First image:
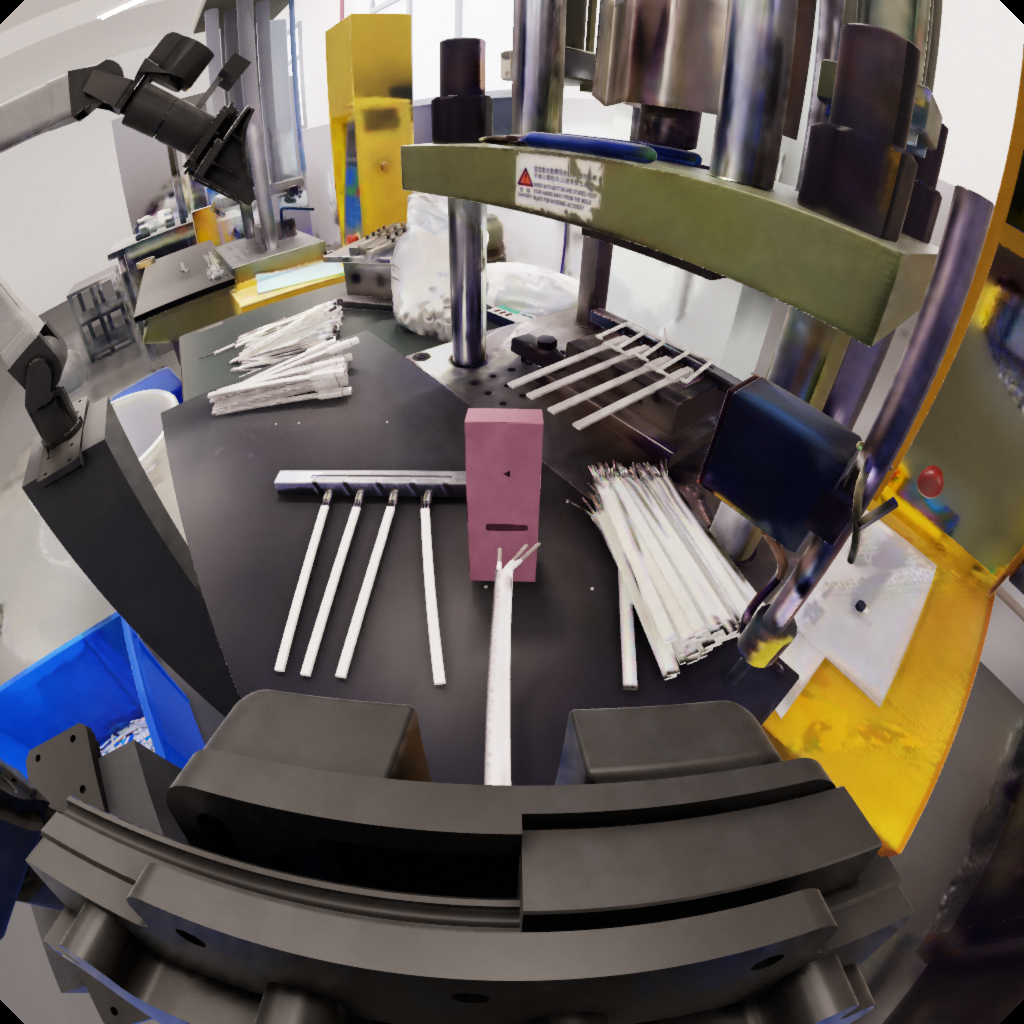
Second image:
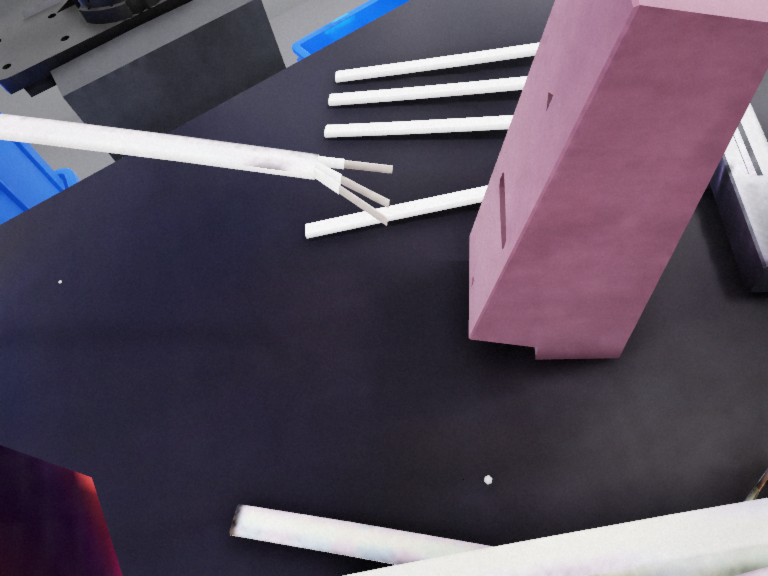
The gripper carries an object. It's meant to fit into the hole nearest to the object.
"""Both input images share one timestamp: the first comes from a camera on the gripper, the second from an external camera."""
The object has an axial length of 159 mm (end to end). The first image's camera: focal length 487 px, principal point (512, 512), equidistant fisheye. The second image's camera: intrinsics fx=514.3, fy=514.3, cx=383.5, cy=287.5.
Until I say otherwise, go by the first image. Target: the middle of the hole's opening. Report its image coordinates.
(506, 527)

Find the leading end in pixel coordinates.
(519, 546)

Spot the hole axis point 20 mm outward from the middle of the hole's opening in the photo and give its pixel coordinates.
(506, 547)

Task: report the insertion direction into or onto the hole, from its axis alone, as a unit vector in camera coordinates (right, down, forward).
[0.01, -0.52, 0.85]

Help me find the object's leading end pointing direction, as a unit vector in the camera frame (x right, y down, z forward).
[0.00, -0.52, 0.85]

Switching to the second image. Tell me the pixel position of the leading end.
(390, 194)

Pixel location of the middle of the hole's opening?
(502, 209)

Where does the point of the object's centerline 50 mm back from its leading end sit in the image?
(189, 170)

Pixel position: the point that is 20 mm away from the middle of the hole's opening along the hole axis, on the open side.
(429, 200)

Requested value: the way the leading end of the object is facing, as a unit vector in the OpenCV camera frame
[0.99, 0.11, 0.02]

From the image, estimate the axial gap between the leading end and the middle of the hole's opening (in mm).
31 mm

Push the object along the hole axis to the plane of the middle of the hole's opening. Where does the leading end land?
(512, 210)

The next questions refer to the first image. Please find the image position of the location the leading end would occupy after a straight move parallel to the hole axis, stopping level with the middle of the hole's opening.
(519, 516)

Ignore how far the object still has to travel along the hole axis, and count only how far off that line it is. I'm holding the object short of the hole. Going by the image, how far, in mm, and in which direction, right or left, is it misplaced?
7 mm, right

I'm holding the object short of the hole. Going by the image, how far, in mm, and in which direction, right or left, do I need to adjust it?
7 mm, left

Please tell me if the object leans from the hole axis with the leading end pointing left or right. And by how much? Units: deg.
left, 1 degree

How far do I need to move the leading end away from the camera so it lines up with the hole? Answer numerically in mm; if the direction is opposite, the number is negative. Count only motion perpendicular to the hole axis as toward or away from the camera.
8

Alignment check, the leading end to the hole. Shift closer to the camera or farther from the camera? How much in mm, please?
farther, 8 mm
